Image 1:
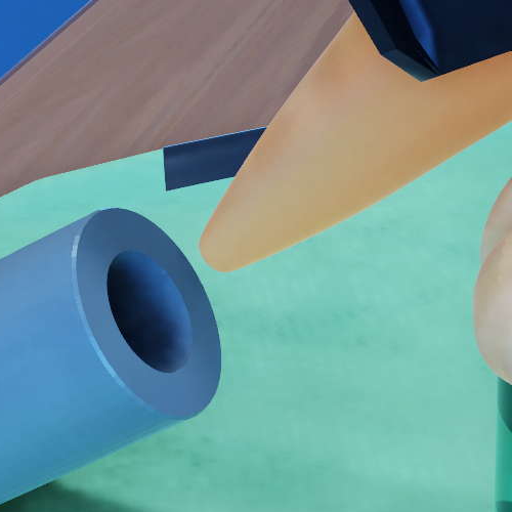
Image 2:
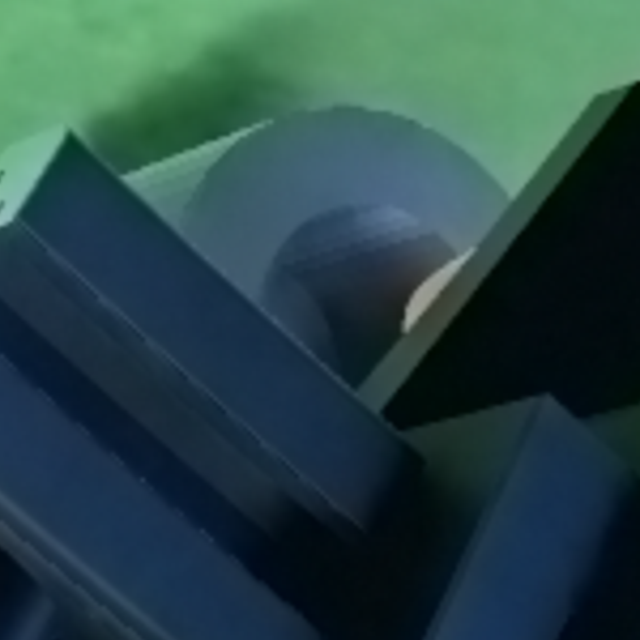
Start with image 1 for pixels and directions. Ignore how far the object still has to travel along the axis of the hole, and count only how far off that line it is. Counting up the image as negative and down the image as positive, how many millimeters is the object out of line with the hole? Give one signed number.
-2.9 mm
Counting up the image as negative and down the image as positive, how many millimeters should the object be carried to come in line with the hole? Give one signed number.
+2.9 mm
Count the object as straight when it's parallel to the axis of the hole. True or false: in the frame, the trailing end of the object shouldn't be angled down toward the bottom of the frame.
False
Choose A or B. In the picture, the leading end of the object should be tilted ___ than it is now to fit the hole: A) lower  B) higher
B
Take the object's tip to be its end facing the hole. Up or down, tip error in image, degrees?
Down 13°
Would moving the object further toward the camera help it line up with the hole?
Yes
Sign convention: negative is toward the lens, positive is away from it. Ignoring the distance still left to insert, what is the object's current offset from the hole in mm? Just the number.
1.7
